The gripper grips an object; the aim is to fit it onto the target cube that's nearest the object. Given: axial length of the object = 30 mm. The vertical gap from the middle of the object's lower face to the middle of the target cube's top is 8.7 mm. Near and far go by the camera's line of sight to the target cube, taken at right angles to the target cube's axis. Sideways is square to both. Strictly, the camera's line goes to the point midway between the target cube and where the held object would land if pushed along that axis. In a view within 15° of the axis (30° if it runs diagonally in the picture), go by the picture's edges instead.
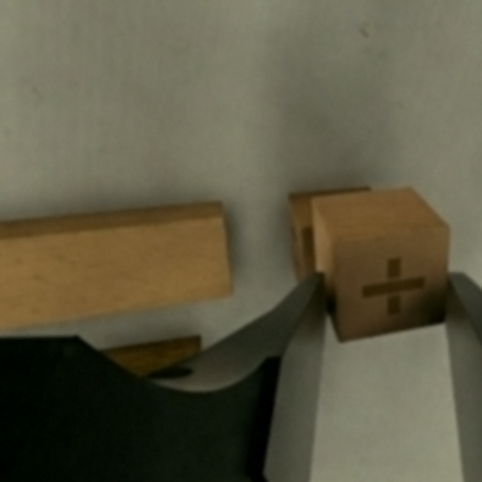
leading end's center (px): (363, 236)
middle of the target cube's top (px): (349, 264)
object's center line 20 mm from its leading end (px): (382, 268)
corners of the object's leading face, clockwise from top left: (311, 196), (411, 185), (410, 272), (317, 287)
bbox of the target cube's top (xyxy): [300, 217, 395, 310]
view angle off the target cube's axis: 32°
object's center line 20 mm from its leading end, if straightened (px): (383, 268)
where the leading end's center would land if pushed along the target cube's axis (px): (356, 225)
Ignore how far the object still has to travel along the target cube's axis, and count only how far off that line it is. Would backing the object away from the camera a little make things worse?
No
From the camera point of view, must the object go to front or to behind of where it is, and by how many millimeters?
To behind, 11.5 mm
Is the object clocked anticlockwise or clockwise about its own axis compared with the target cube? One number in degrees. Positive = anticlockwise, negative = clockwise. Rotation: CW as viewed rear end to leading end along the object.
2
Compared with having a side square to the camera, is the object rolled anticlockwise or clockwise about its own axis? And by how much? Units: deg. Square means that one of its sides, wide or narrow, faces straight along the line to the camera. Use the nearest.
26° clockwise
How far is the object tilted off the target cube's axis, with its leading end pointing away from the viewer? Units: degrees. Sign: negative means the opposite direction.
1
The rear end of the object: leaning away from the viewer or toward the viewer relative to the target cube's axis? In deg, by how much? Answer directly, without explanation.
1° toward
